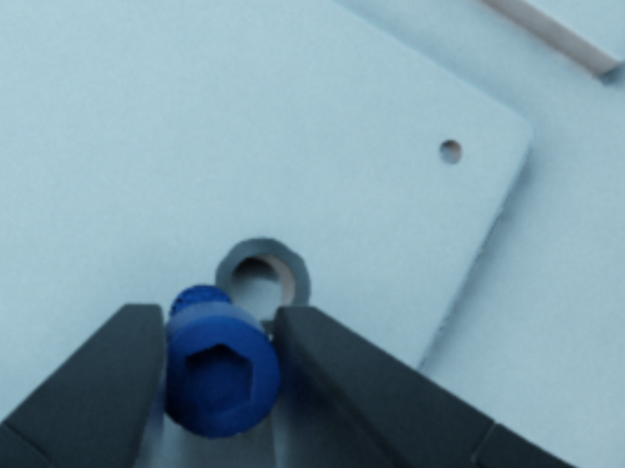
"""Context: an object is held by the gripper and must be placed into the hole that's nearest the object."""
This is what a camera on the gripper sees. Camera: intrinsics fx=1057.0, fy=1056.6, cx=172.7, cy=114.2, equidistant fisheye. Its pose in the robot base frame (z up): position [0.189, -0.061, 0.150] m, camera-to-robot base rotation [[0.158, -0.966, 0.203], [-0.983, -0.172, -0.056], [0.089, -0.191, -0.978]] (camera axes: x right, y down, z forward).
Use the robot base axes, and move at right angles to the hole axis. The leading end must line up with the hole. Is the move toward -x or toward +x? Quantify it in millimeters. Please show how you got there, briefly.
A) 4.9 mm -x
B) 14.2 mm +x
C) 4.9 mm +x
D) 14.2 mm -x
Move to the right ≈ 8.2 mm, along [0.16, -0.99, 0.00]
Move toward the bottom of the picture ≈ -3.6 mm, along [-0.99, -0.16, 0.00]
x: 8.2 × 0.16 + -3.6 × -0.99 = 4.9 mm
Answer: C
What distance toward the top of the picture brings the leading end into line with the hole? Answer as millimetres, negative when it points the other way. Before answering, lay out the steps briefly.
Leading end at (202, 315), hole at (262, 287)
Gap along the axis ≈ 2.8 mm
Pushed straight in, it lands at (199, 315)
Its miss has a component of 28.0 px toward the bottom of the picture
Scale that way ≈ 7.74 px/mm
Offset = 28.0 / 7.74 = 3.6 mm
Answer: 3.6
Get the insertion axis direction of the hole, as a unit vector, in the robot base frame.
[0.00, 0.00, -1.00]
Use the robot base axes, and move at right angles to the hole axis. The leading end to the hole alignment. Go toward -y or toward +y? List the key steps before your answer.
Move to the right ≈ 8.2 mm, along [0.16, -0.99, 0.00]
Move toward the bottom of the picture ≈ -3.6 mm, along [-0.99, -0.16, 0.00]
y: 8.2 × -0.99 + -3.6 × -0.16 = -7.5 mm
Answer: -y
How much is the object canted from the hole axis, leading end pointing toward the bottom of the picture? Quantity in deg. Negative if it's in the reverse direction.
-12
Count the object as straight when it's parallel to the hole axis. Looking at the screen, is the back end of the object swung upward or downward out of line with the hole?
downward
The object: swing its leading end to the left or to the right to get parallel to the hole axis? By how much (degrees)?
3° left
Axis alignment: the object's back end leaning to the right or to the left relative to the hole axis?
Left
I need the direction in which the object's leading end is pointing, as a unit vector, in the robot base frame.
[0.22, -0.02, -0.98]
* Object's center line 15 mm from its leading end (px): (210, 343)
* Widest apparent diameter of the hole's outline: 68 px
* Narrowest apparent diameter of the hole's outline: 66 px
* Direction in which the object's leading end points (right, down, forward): [-0.03, -0.02, 1.00]
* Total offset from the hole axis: 9.0 mm
